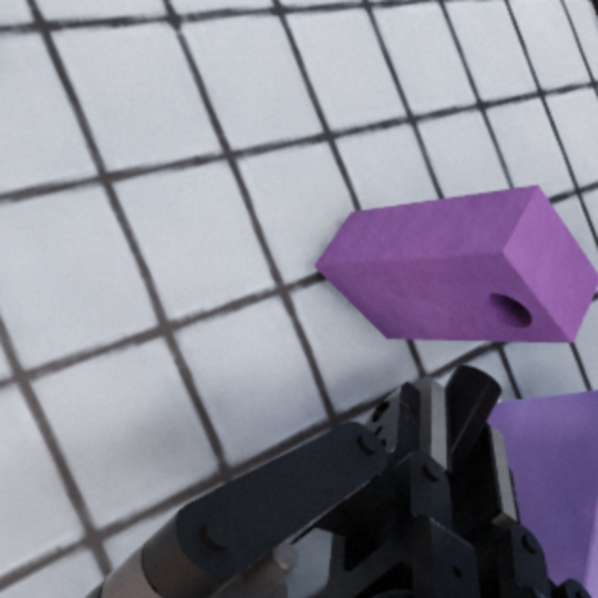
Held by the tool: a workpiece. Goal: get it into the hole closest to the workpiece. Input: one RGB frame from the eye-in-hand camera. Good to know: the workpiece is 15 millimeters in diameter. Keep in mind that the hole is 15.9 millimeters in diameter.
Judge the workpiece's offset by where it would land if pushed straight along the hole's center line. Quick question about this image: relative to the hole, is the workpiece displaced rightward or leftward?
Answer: It's displaced rightward.
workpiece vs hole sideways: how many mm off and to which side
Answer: 1.6 mm, right
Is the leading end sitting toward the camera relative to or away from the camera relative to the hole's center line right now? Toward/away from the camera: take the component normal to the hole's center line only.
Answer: Away
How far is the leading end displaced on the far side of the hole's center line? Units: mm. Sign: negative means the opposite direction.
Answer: +4.4
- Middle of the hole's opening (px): (506, 310)
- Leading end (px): (478, 380)
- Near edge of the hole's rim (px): (512, 298)
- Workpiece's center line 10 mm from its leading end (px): (462, 410)
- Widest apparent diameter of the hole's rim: 55 px
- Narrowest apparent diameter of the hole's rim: 26 px
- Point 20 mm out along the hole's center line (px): (477, 367)
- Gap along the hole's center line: 21.3 mm
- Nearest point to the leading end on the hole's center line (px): (475, 371)
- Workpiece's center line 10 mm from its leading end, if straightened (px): (463, 410)
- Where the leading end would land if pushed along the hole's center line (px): (508, 319)
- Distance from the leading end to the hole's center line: 4.7 mm
